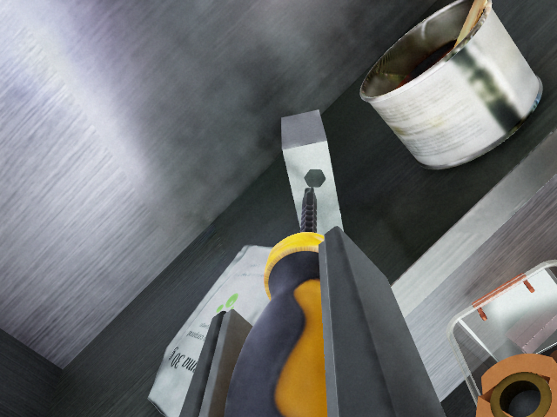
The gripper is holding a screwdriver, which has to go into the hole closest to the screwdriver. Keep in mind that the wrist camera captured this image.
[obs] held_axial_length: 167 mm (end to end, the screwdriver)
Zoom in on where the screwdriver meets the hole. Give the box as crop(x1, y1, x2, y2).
crop(250, 140, 350, 240)
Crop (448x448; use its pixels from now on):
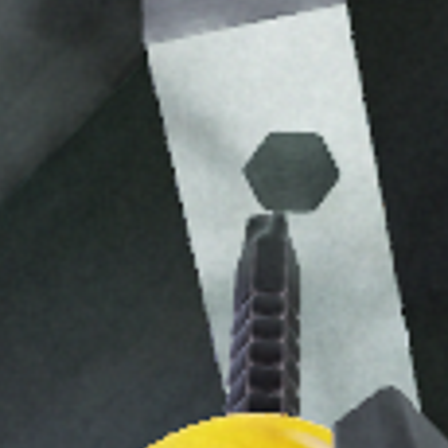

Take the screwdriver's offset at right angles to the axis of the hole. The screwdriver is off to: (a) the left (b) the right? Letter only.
a

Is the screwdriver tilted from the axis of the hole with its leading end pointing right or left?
Right

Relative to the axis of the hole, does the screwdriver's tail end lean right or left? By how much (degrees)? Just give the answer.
3 degrees left

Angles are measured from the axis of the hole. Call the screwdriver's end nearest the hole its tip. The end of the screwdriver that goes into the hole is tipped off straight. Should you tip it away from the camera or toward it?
toward

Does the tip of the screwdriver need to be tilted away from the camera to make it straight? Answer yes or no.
no

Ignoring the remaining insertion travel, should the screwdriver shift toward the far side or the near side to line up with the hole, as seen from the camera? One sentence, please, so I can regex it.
It should shift toward the near side.

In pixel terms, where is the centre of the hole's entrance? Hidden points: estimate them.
(291, 172)

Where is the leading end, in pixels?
(270, 216)

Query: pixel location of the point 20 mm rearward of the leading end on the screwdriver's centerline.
(267, 294)

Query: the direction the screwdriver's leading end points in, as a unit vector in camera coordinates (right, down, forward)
[0.07, -0.39, 0.92]

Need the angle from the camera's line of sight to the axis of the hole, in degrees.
24

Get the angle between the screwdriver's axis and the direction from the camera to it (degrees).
21

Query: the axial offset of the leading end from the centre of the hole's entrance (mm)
4.7

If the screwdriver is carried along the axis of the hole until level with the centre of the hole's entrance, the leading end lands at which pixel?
(267, 197)

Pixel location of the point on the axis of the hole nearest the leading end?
(295, 191)

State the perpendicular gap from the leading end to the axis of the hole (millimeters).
3.6
